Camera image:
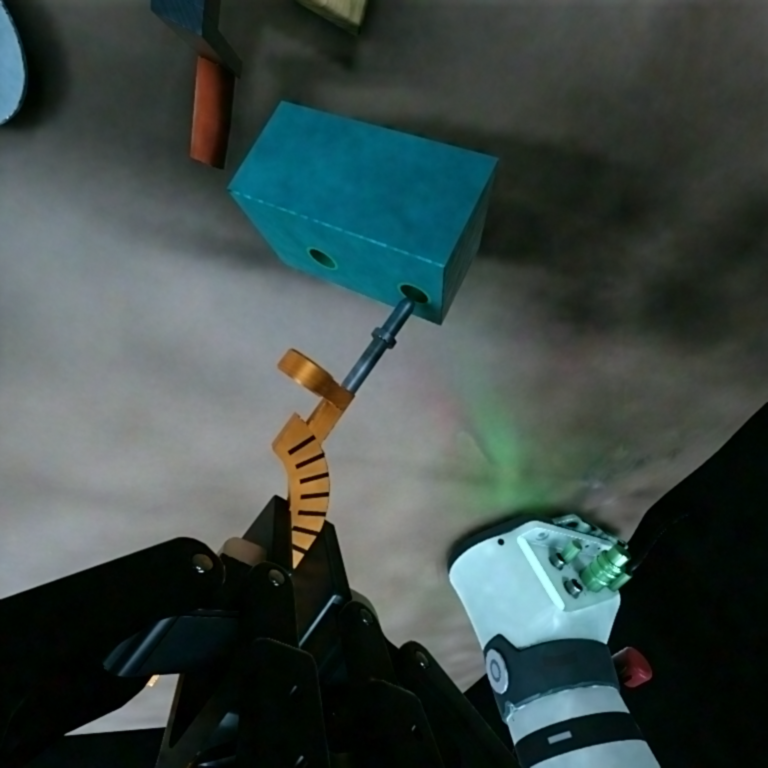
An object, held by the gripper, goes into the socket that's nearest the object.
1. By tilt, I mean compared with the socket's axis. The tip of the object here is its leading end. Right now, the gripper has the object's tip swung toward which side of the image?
Right
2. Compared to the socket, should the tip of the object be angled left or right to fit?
Left.
